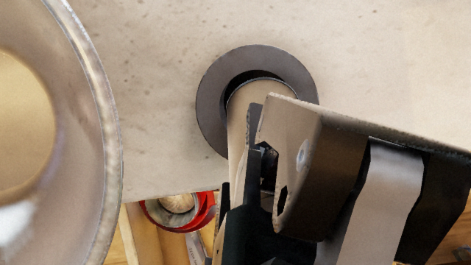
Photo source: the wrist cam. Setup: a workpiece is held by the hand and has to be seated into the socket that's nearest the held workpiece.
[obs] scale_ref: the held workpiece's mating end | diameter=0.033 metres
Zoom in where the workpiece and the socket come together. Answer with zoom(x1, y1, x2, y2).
zoom(180, 10, 360, 190)
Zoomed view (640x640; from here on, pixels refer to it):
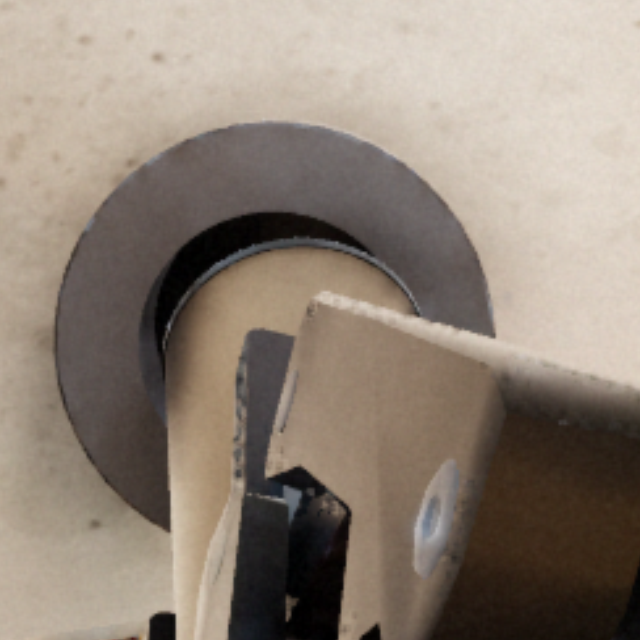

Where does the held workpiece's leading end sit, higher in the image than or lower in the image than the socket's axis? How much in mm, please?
Lower, 0.3 mm

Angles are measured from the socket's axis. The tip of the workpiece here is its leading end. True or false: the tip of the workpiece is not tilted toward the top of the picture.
False

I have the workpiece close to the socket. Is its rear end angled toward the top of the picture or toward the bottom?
Bottom
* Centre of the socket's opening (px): (272, 346)
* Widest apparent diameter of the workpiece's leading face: 265 px
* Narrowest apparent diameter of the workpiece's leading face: 227 px
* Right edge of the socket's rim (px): (408, 347)
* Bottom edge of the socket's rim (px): (271, 478)
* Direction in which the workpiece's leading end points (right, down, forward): [-0.04, -0.52, 0.85]

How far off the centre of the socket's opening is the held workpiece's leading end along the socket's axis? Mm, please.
Hard to tell when looking along the axis: about 0 to 21 mm. A side view would settle it.
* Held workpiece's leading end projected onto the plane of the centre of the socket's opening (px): (295, 349)
